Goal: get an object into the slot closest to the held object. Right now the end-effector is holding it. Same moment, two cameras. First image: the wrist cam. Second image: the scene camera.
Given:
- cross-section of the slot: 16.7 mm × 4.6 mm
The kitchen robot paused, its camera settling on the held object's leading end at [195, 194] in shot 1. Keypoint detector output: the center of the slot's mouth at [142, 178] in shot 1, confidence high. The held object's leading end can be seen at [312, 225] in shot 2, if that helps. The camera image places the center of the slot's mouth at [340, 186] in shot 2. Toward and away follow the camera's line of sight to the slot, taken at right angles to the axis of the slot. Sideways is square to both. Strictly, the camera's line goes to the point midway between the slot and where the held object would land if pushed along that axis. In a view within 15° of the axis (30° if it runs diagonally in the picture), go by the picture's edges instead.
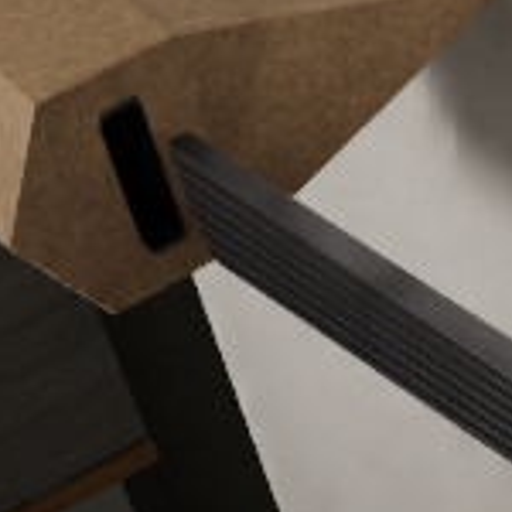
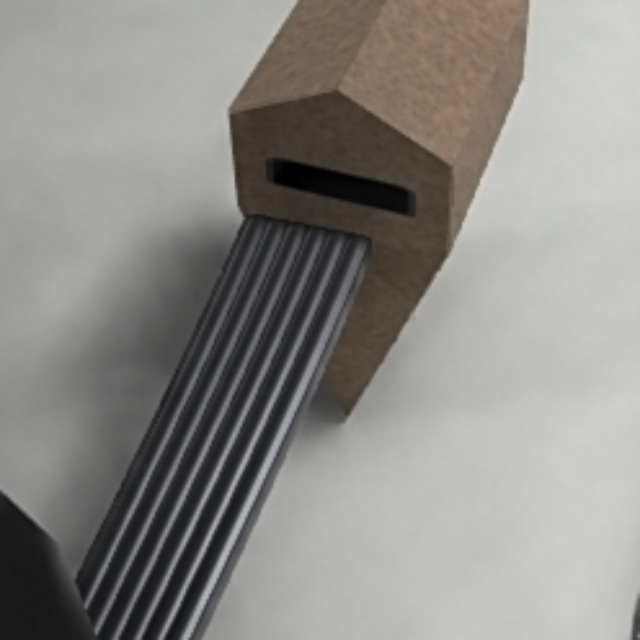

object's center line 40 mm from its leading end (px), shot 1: [432, 353]
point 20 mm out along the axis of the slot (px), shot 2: [273, 314]
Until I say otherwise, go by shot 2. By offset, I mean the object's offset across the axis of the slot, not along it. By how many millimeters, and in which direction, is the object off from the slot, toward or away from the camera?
4 mm away from the camera
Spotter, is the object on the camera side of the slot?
No
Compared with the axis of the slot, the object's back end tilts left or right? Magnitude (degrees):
right, 2 degrees
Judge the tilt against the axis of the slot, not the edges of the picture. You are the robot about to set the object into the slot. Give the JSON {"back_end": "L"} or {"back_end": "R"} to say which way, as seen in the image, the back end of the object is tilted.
{"back_end": "R"}
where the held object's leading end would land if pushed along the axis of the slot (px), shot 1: [178, 179]
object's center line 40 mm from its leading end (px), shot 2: [168, 537]
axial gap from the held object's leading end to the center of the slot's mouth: 0.4 cm
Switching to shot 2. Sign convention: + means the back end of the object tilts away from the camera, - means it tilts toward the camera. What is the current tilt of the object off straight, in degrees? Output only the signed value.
+3
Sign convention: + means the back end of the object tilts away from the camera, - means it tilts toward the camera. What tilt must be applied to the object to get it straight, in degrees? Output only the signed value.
-3
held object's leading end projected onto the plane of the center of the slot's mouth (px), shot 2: [324, 202]
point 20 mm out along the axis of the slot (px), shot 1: [234, 262]
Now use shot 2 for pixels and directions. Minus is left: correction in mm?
1 mm
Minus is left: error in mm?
-1 mm
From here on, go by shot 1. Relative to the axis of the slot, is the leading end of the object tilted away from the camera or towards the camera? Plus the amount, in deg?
towards, 1 degree
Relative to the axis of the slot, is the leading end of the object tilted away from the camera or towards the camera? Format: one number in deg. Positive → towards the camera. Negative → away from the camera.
1
